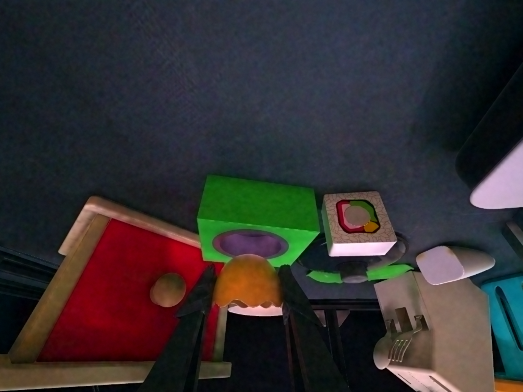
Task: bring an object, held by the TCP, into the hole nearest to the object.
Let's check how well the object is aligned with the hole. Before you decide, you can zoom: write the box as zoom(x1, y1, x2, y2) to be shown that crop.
zoom(180, 220, 300, 340)
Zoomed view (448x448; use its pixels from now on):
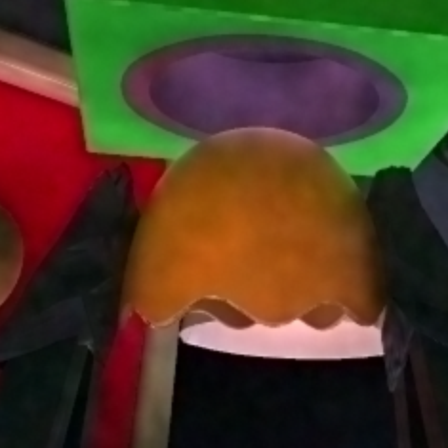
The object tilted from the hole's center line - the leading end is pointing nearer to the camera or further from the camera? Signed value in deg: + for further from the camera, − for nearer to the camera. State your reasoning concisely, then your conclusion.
Leading end at (259, 130)
30 mm back along its center line: (252, 321)
If it were straight, that would be at (247, 318)
The difference has a component of 4.2 px further from the camera
At about 1.09 px/mm, that's 4.2 / 1.09 = 3.9 mm
Its back end leans asin(3.9 / 30) = 7° that way, so its leading end points nearer to the camera
=> -7
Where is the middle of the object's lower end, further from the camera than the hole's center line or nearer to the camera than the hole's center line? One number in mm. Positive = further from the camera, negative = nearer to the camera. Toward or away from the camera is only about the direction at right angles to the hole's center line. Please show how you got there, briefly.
Leading end at (259, 130), hole at (264, 100)
Gap along the axis ≈ 6.8 mm
Pushed straight in, it lands at (262, 94)
Its miss has a component of 6.0 px nearer to the camera
Scale that way ≈ 2.17 px/mm
Offset = 6.0 / 2.17 = 2.8 mm
=> -2.8
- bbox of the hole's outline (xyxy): [149, 48, 379, 142]
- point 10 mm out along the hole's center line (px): (261, 153)
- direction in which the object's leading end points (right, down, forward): [0.01, -0.87, 0.49]
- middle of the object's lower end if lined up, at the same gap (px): (262, 136)
